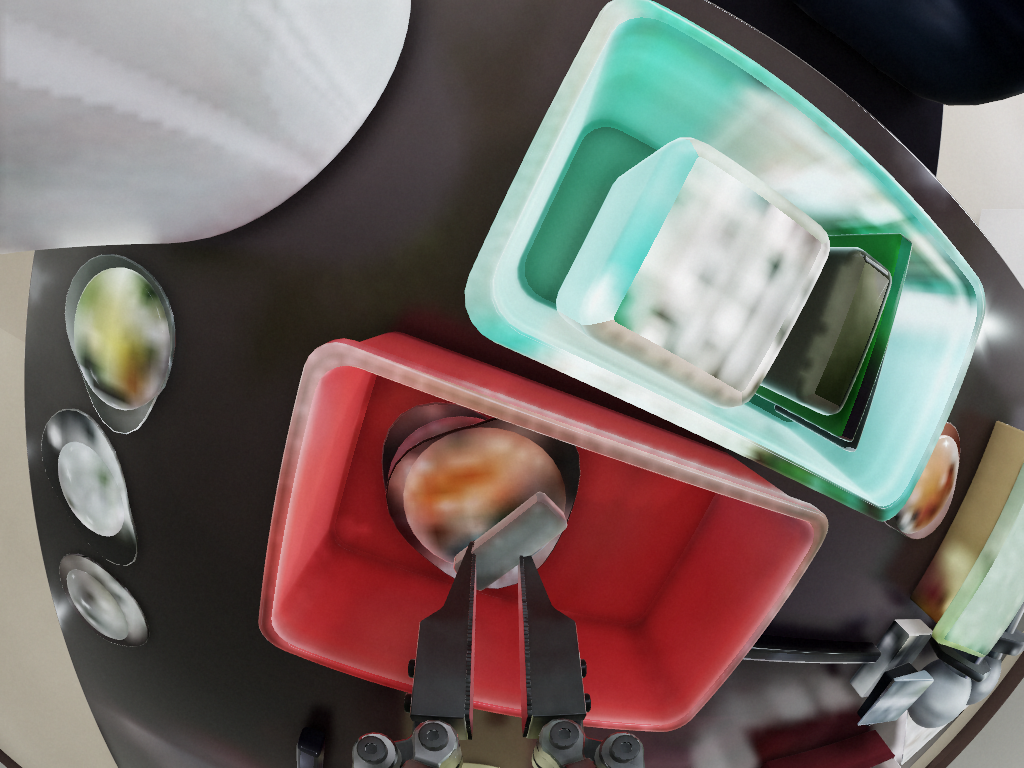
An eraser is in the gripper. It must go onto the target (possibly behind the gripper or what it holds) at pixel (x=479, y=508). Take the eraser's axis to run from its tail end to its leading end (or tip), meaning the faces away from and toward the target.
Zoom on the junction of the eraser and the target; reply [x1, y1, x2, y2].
[380, 390, 650, 660]
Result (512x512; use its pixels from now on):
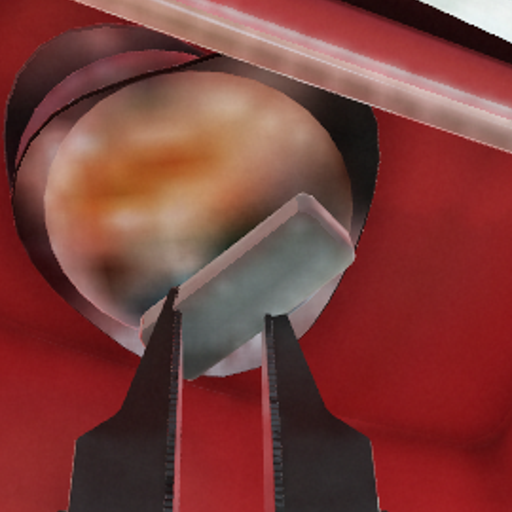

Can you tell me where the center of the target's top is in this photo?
[188, 224]

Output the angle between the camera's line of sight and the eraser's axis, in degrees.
31°

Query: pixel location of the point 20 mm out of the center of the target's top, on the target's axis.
[186, 286]

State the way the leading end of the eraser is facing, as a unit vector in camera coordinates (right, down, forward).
[-0.05, -0.22, 0.98]

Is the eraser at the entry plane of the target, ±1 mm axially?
No

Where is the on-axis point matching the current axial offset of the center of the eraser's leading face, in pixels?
[187, 263]

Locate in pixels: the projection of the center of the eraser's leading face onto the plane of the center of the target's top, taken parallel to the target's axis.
[240, 236]

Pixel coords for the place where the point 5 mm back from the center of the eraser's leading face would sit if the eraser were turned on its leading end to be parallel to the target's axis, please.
[244, 292]

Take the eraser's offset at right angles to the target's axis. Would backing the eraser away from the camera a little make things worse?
Yes

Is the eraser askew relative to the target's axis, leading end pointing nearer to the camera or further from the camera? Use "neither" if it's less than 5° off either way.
neither

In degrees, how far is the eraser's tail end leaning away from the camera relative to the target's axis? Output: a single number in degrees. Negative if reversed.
-1
